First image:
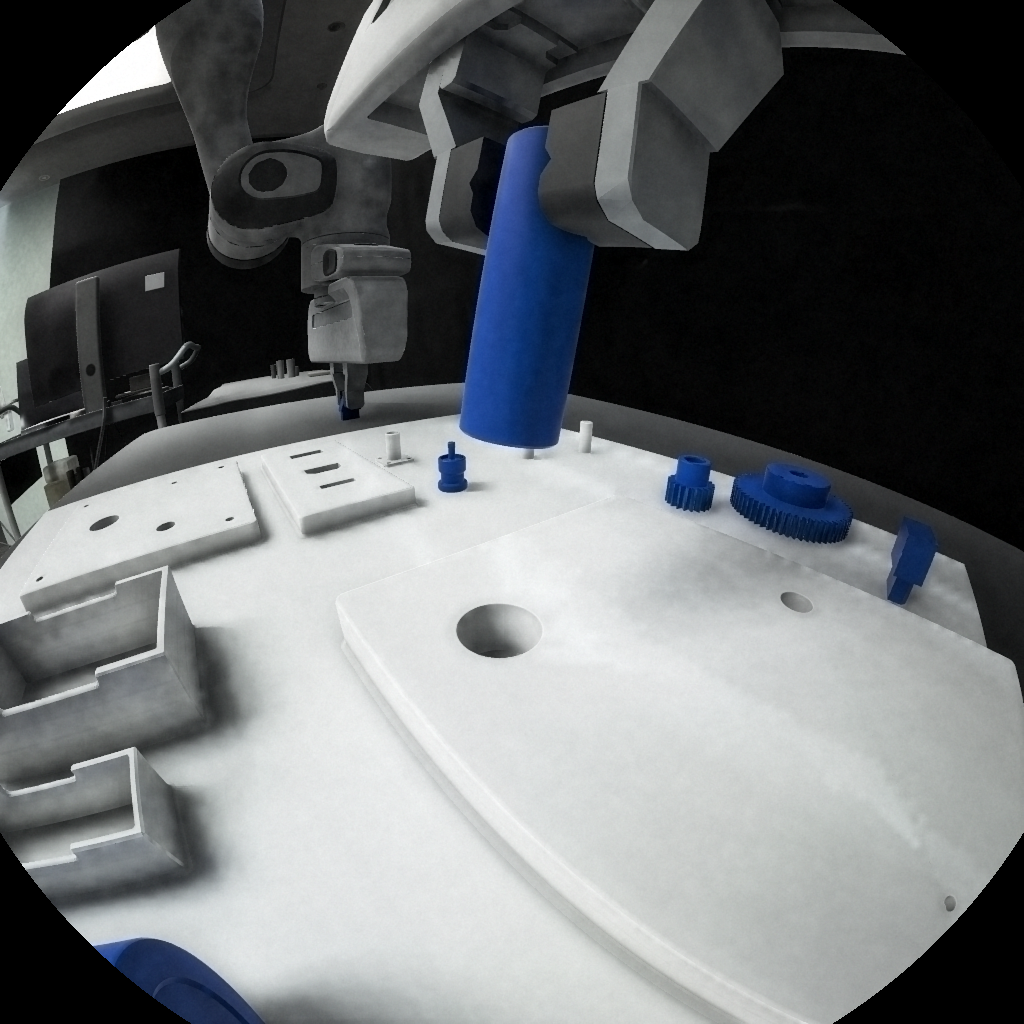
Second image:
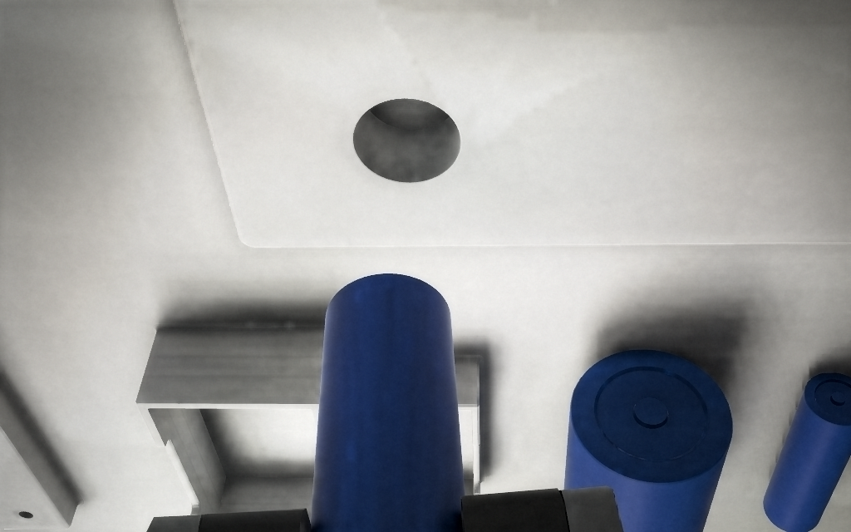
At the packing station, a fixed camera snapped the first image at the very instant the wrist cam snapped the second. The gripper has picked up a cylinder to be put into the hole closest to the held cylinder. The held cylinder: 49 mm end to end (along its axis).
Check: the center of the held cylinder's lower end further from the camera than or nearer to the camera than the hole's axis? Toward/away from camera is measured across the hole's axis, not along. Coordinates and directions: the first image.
further

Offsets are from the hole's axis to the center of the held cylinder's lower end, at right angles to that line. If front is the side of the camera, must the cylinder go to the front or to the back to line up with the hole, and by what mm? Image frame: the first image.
To the front, 2 mm.

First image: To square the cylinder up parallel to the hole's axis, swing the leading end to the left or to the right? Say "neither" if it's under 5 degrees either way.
right

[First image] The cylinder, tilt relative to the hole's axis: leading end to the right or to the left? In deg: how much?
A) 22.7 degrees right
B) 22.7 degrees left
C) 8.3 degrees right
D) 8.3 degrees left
D

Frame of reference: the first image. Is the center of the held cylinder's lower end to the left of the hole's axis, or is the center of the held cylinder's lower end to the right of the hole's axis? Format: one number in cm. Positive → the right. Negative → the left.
0.1

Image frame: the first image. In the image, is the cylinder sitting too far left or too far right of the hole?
Right

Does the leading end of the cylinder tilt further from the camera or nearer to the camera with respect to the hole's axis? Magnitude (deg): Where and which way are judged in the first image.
nearer, 1.2 degrees

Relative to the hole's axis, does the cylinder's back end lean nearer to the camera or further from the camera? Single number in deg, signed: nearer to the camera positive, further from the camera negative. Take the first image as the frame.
-1.2
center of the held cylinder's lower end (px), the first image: (508, 435)
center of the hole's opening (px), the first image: (499, 628)
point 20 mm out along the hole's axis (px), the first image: (499, 538)
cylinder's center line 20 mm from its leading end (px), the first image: (529, 312)
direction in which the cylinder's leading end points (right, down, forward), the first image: [-0.16, 0.91, 0.38]
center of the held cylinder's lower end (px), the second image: (388, 318)
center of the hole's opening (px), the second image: (406, 142)
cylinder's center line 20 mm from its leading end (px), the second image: (388, 440)
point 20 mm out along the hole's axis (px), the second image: (399, 232)
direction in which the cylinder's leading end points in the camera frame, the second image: [-0.03, -0.64, 0.77]
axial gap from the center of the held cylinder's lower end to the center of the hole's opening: 3.8 cm
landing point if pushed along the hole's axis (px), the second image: (403, 132)
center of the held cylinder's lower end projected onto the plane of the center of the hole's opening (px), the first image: (506, 623)

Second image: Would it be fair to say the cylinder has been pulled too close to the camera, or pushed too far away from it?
pulled

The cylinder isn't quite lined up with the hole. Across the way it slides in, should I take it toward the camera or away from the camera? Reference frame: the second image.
away
